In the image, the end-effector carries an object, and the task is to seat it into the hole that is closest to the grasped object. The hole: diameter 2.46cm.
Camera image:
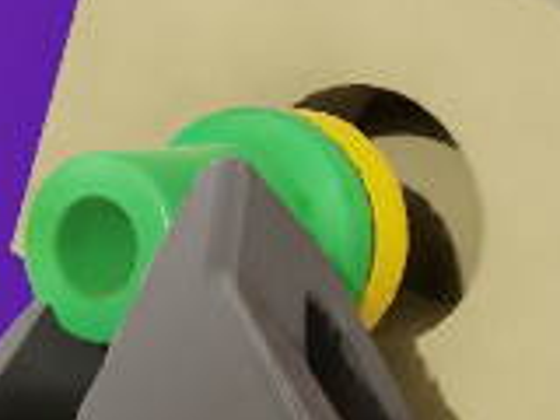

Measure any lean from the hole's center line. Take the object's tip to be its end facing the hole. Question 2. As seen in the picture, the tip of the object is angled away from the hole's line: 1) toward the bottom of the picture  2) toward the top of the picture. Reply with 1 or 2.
1

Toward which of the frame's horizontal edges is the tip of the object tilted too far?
Toward the bottom edge

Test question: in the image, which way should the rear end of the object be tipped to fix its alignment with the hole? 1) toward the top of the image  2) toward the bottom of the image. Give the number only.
2

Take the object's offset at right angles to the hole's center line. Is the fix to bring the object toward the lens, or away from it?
Toward the lens, 3 mm.
